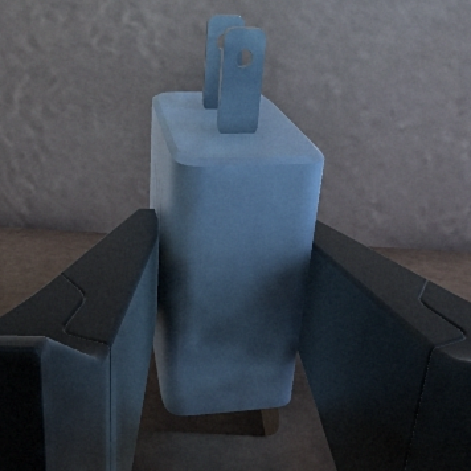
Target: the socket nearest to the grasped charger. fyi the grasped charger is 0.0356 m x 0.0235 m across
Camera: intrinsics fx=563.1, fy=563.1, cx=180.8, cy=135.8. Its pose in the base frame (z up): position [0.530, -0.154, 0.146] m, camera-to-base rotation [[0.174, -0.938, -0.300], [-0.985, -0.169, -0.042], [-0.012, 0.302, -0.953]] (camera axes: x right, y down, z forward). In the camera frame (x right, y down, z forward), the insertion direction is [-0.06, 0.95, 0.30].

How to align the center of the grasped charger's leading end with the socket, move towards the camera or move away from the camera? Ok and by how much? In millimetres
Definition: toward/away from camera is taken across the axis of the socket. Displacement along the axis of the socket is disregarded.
towards, 1.5 mm
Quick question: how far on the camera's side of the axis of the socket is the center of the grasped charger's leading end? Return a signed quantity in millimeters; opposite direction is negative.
-1.5
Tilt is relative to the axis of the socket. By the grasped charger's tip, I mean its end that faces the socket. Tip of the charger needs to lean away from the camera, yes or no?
No
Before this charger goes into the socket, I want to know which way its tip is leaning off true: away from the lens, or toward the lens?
Away from the lens
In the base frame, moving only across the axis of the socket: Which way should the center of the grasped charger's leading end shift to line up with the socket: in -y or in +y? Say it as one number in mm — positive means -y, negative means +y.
-1.3
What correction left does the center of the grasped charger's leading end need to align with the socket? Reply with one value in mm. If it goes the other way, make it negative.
1.1
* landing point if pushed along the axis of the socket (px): (210, 352)
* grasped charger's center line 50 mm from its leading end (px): (228, 106)
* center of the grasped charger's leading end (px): (211, 343)
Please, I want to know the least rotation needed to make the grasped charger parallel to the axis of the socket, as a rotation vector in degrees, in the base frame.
[0, 3, -1]
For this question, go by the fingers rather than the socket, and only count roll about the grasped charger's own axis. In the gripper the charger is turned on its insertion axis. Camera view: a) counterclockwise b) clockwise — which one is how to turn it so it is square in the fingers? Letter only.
b
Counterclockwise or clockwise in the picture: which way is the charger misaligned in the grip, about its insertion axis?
counterclockwise
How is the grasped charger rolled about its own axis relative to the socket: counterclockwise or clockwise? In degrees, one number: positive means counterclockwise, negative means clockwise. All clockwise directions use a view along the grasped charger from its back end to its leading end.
9
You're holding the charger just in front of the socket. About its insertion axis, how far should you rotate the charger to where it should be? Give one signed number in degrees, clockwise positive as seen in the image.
+9°
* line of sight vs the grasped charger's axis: 49°
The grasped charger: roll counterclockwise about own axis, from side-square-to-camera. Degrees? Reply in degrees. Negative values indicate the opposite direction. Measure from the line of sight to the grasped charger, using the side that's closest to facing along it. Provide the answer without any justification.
14
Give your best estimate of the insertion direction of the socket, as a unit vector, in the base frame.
[-0.99, -0.12, 0.00]
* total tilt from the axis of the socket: 3°
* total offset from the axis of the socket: 1.9 mm
